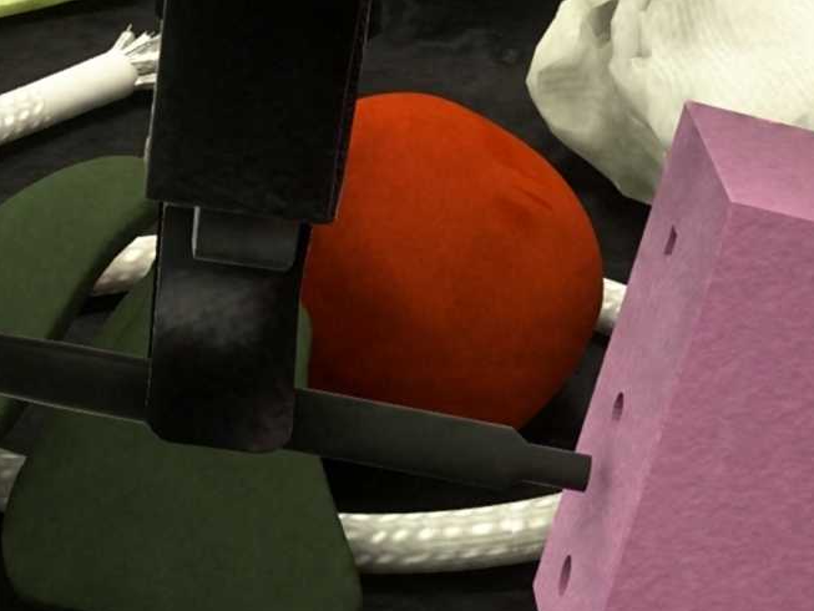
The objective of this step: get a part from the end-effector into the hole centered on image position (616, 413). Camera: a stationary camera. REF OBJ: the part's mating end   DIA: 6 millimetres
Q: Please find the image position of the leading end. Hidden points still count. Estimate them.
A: (587,473)
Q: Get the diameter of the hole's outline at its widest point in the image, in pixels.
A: 45
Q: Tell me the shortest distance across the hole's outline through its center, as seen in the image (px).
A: 10
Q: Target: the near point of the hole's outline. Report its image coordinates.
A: (621,414)
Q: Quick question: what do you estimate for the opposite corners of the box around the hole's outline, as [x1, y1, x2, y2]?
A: [609, 391, 623, 435]
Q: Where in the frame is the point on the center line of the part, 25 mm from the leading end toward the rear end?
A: (432,444)
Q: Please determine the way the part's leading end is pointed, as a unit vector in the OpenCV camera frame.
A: [0.98, 0.19, 0.11]
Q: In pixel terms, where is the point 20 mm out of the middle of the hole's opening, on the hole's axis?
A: (495,385)
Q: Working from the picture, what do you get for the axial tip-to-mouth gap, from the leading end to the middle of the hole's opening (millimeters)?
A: 2.7
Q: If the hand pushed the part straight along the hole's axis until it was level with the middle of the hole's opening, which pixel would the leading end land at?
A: (603,477)
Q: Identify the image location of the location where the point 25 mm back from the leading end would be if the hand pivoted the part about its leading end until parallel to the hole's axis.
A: (434,439)
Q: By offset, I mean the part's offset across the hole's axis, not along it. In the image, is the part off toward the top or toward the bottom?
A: Bottom
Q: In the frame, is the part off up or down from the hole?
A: down
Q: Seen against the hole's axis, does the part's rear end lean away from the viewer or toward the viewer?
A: Away
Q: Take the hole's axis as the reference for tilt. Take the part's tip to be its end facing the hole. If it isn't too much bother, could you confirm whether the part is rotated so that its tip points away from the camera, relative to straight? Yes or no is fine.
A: No
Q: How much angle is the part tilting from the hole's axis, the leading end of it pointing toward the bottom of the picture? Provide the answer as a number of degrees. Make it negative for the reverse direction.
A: -2
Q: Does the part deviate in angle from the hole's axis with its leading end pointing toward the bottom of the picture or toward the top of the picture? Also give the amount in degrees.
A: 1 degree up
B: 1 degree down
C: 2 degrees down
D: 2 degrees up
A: D
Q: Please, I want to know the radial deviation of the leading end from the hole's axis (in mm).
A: 10.3
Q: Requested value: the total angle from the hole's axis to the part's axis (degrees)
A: 4
